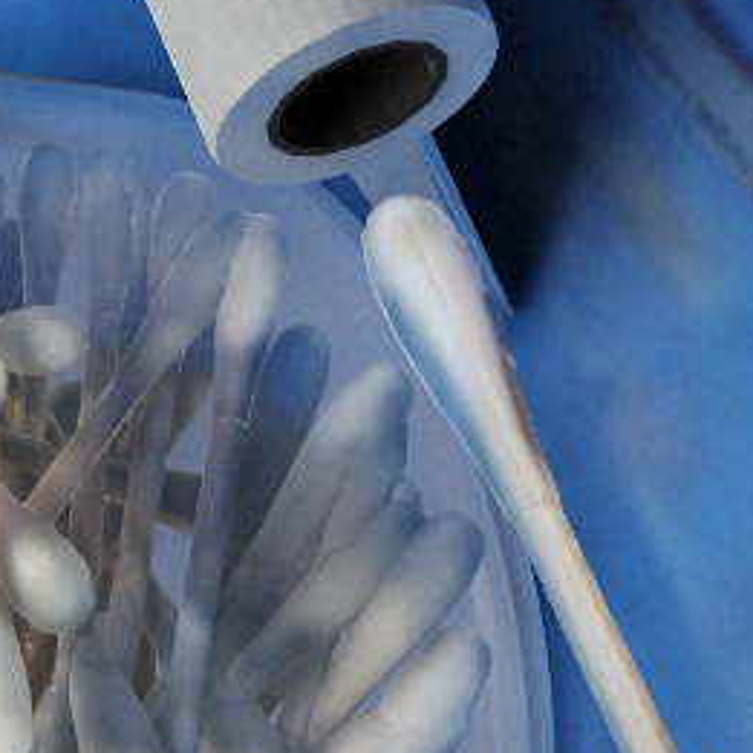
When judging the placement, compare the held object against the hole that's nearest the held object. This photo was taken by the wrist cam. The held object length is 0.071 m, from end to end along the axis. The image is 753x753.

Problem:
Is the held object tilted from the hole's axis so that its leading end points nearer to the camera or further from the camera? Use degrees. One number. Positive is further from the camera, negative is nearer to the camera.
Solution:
0.2
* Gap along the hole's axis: 3.0 mm
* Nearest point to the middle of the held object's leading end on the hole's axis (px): (385, 158)
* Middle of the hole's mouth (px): (358, 100)
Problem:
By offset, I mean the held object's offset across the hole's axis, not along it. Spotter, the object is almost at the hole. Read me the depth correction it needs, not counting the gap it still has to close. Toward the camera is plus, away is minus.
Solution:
+4.6 mm
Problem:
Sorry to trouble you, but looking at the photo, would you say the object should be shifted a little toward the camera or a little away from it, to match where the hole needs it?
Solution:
toward
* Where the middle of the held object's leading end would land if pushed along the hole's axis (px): (364, 148)
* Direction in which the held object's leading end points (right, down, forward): [-0.37, -0.83, 0.41]
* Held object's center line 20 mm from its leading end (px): (589, 627)
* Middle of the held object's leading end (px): (390, 203)
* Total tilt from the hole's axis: 0.2 degrees
